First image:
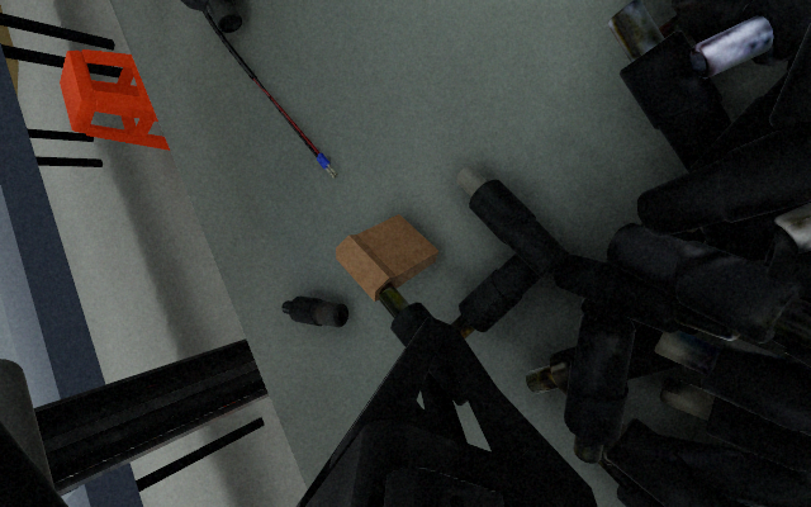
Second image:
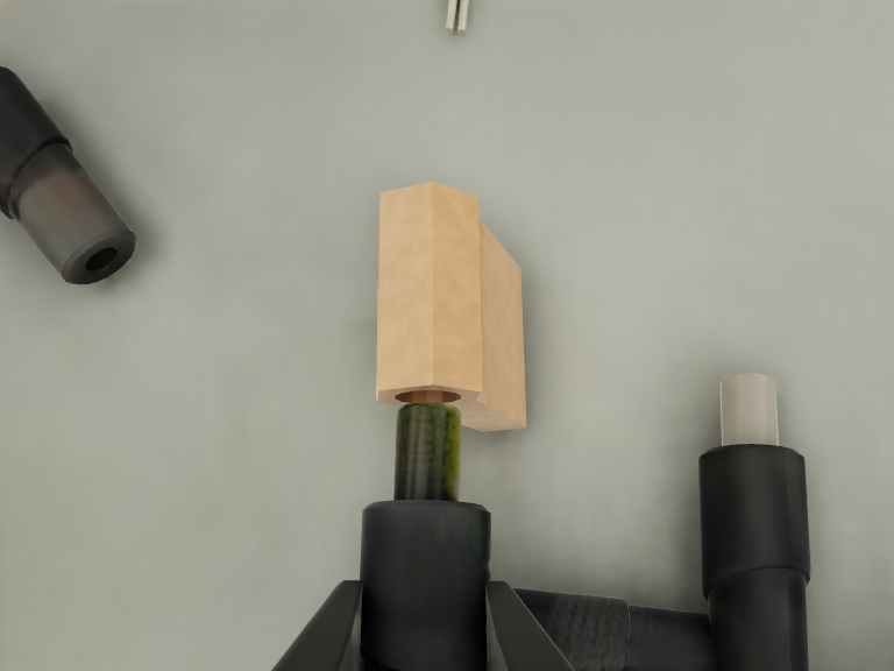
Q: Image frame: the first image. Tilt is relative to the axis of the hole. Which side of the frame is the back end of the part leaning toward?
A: Left

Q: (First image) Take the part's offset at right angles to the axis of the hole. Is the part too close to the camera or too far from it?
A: Too close

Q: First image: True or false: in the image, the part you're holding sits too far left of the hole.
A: True
